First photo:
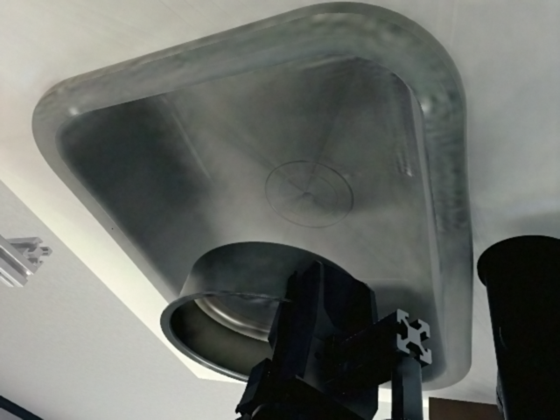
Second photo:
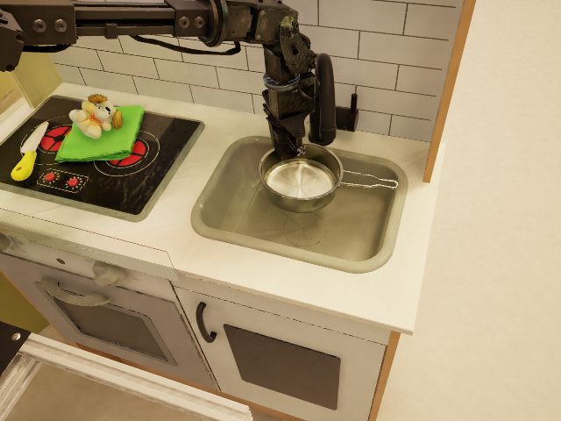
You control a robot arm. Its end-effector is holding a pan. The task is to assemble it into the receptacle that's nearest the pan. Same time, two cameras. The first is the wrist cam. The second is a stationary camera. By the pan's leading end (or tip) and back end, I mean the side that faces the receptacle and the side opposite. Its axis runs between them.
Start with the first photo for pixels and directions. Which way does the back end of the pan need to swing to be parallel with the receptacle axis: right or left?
Left
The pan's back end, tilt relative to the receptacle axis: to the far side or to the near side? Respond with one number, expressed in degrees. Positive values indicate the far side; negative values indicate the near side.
2
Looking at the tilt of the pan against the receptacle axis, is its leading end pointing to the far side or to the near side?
Near side
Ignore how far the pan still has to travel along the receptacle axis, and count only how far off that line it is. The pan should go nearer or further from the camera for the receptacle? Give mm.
Further, 2 mm.
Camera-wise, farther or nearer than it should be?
Nearer
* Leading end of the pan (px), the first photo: [277, 294]
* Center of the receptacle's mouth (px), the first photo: [279, 281]
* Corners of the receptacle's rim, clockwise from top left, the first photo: [23, 121], [424, 25], [457, 392], [230, 367]
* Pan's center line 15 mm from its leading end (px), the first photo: [272, 321]
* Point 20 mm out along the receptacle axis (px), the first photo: [269, 314]
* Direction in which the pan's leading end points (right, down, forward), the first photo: [0.18, -0.73, 0.66]
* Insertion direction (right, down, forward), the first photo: [0.25, -0.69, 0.68]
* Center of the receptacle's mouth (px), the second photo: [300, 193]
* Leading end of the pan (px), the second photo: [299, 186]
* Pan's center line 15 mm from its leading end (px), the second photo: [300, 178]
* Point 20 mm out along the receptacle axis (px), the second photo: [299, 181]
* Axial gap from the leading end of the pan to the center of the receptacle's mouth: 9 mm
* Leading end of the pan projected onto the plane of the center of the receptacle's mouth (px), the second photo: [300, 191]
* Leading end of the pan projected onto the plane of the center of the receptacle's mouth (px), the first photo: [281, 280]
